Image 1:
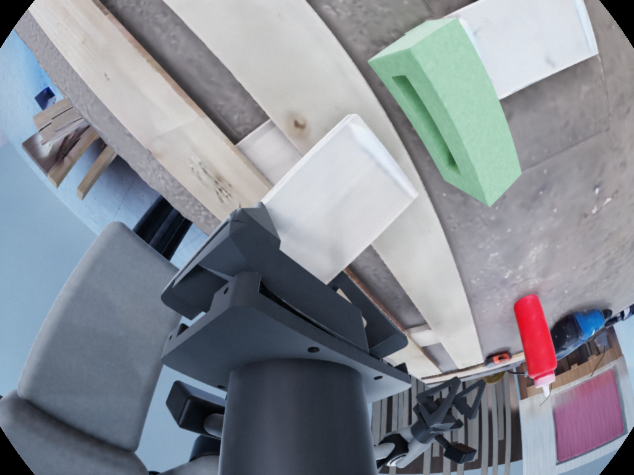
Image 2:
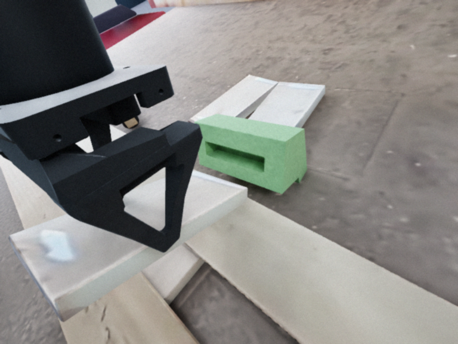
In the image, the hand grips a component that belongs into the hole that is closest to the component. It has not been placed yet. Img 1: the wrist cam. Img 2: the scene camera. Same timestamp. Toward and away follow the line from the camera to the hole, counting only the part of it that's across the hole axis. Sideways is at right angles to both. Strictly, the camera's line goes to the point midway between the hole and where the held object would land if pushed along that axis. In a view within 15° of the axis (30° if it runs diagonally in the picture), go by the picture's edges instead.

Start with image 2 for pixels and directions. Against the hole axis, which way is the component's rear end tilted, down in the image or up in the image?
Up

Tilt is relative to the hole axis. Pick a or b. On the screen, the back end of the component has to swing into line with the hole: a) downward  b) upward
a

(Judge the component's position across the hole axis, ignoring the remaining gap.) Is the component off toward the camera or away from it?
away

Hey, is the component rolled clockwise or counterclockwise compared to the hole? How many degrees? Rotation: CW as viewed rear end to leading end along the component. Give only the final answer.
2° counterclockwise

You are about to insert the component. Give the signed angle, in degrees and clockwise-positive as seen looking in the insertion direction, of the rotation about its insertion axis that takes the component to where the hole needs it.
+2°

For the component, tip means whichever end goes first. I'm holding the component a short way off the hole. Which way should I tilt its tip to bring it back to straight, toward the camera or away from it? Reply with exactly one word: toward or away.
toward
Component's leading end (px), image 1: [388, 155]
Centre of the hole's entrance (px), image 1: [430, 127]
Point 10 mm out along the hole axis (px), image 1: [420, 136]
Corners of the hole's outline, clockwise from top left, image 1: [391, 76], [405, 74], [462, 176], [447, 168]
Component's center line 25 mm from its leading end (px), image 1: [364, 179]
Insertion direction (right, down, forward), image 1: [0.74, -0.64, -0.21]
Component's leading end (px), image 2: [216, 183]
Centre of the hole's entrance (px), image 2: [232, 156]
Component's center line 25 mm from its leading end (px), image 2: [199, 191]
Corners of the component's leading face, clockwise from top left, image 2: [190, 167], [248, 187], [247, 201], [191, 179]
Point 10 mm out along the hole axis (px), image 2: [226, 159]
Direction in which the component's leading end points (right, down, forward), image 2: [0.62, -0.29, 0.73]
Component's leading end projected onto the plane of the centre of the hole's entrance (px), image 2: [235, 170]
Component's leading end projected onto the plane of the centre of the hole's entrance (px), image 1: [419, 128]

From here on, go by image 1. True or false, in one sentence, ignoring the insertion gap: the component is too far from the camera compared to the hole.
True, it is too far from the camera.

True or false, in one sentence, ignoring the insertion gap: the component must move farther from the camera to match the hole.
False, it must not move farther from the camera.
